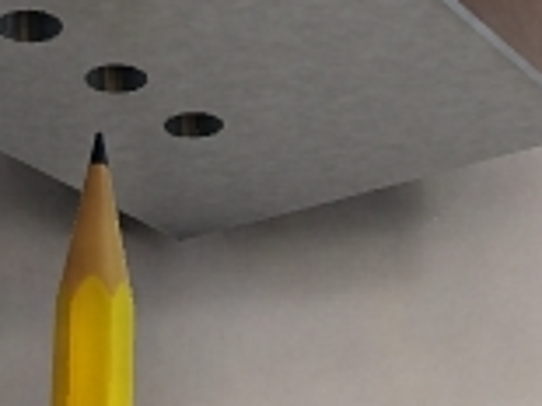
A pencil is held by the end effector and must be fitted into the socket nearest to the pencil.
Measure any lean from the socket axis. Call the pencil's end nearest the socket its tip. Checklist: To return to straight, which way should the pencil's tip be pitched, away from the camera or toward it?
The tip should be pitched 4° toward the camera.
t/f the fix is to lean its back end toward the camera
false
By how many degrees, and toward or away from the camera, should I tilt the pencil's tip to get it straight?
4 degrees, toward the camera.
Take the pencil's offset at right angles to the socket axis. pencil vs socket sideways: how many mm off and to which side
2 mm, left
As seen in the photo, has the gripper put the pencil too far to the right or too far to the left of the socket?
It has put it too far to the left.
